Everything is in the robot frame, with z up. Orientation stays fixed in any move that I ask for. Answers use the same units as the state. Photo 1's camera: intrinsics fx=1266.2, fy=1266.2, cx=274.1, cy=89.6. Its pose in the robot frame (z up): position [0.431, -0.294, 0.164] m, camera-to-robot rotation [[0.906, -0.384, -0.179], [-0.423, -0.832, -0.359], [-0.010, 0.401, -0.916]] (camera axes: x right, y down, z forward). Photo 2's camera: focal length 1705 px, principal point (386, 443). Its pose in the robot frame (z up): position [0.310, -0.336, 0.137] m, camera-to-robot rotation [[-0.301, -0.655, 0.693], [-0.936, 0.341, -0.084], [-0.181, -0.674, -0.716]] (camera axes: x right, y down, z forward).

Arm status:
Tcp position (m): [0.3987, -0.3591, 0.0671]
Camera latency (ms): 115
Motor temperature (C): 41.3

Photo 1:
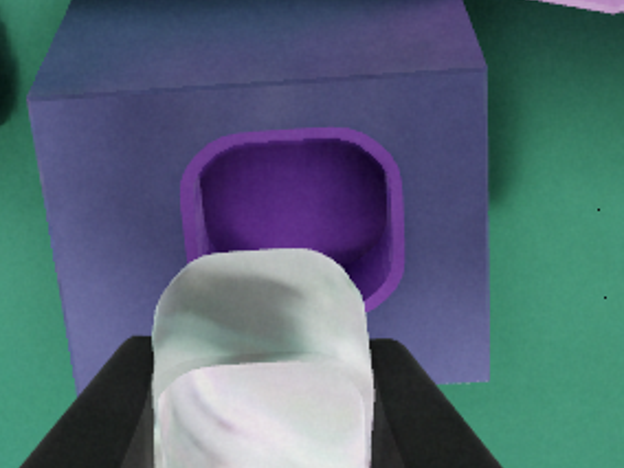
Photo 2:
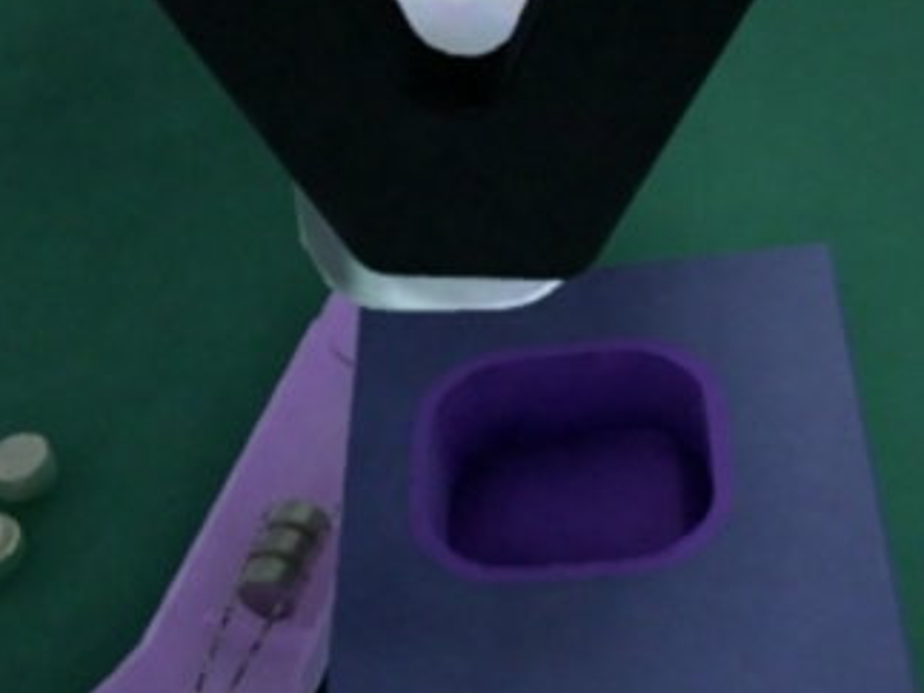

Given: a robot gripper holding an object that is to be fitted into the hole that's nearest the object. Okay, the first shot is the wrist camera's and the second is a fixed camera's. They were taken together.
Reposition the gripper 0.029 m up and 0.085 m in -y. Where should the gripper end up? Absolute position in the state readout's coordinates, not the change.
[0.3987, -0.4441, 0.0961]
